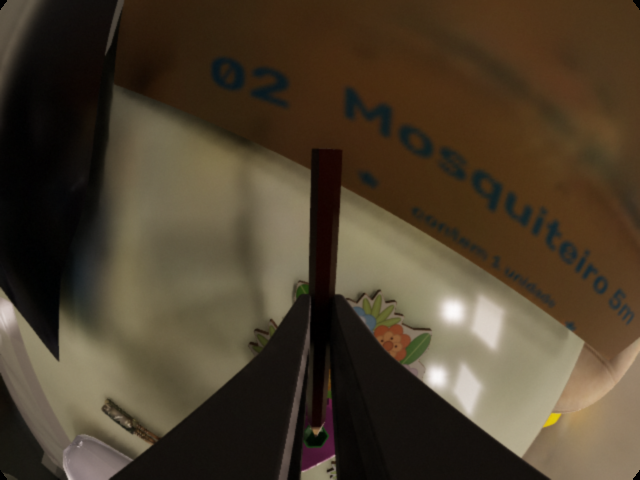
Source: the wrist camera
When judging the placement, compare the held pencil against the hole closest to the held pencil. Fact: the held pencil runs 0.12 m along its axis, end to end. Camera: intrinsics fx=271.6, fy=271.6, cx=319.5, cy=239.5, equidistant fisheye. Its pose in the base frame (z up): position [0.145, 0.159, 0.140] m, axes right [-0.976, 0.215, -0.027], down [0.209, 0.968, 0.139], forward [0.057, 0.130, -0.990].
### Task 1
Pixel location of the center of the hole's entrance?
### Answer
(314, 436)
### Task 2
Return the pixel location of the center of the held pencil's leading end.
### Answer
(315, 436)
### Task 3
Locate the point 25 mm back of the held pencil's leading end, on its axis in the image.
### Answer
(316, 407)
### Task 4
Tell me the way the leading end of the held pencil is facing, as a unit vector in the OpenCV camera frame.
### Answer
[-0.03, 0.95, 0.32]
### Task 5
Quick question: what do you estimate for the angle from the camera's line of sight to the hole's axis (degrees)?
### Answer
7
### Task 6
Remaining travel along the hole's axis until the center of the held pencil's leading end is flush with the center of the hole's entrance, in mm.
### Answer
Can't tell exactly from nearly end-on: about 0 to 13 mm. A side view would help.
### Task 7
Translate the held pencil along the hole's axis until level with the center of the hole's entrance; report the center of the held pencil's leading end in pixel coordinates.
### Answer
(315, 437)
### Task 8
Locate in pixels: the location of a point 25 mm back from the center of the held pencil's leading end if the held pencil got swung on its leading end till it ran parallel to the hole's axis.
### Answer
(311, 430)
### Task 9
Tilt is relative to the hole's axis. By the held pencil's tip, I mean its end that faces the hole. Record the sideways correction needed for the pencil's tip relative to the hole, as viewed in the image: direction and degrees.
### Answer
Right, 4°
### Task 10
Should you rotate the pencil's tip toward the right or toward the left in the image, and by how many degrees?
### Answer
Toward the right, 4°
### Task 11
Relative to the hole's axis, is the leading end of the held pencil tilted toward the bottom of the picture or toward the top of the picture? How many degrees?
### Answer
24° down
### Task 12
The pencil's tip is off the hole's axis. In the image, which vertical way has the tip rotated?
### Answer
Down
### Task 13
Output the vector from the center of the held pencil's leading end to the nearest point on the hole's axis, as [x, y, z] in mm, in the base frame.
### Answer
[0.4, -0.3, -0.3]
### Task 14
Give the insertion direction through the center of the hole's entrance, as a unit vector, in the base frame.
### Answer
[0.15, 0.81, -0.57]
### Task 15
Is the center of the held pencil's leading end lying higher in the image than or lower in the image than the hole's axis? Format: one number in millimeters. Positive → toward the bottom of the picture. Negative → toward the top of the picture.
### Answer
0.4
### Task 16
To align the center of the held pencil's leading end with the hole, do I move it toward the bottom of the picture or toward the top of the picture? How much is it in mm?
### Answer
0.4 mm up
